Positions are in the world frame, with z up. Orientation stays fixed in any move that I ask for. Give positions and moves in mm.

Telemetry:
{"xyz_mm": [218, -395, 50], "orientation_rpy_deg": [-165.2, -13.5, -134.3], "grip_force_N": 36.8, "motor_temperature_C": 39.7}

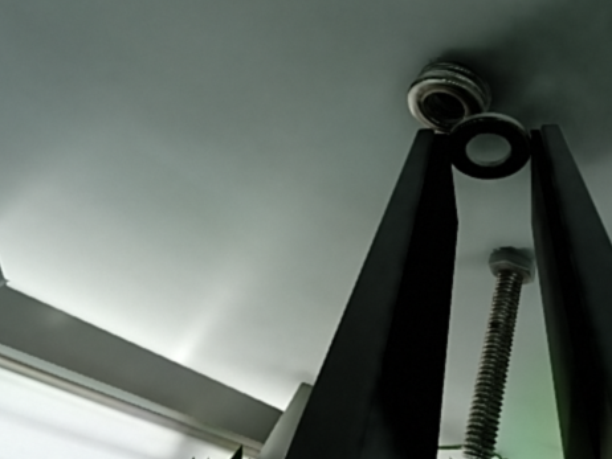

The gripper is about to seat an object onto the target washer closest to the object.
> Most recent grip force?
36.8 N
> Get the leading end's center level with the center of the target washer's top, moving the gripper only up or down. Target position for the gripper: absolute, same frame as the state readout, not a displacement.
[218, -395, 45]
